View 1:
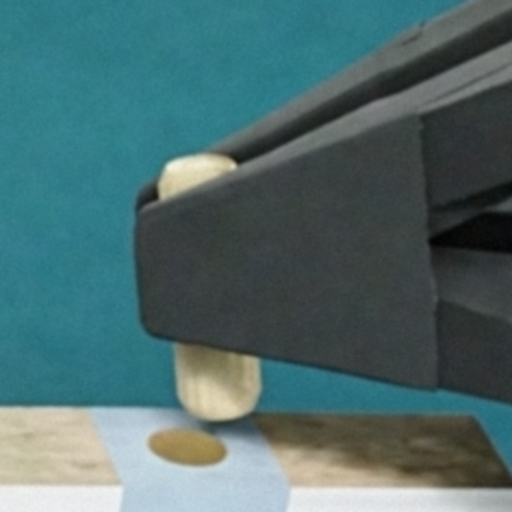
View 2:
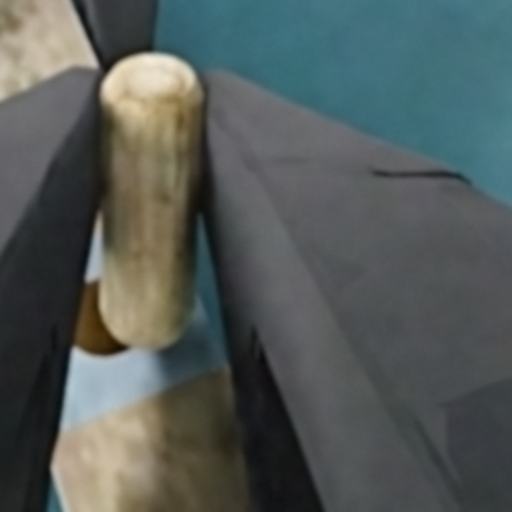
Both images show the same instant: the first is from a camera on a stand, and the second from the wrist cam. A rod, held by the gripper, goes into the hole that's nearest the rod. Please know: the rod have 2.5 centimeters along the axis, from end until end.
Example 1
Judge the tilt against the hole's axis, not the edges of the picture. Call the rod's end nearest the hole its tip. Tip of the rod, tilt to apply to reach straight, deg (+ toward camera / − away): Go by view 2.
-12°
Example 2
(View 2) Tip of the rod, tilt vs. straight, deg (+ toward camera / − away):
12°
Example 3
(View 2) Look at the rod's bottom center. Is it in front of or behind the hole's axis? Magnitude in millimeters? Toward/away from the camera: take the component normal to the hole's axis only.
in front, 3.3 mm
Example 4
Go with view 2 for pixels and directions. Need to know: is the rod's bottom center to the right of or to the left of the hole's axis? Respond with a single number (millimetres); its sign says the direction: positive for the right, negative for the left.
+3.4
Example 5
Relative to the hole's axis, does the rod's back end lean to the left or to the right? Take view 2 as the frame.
right
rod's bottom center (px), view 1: (220, 408)
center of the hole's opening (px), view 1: (187, 447)
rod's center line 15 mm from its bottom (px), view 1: (207, 262)
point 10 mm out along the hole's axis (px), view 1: (200, 356)
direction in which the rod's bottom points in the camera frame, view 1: [0.08, 0.93, 0.36]
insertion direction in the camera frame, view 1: [-0.13, 0.87, 0.47]
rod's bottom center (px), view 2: (148, 321)
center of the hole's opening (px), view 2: (107, 315)
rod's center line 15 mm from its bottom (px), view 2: (150, 180)
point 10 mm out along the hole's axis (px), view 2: (93, 248)
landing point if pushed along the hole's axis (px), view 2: (151, 339)
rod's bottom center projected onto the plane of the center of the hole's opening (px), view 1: (217, 434)
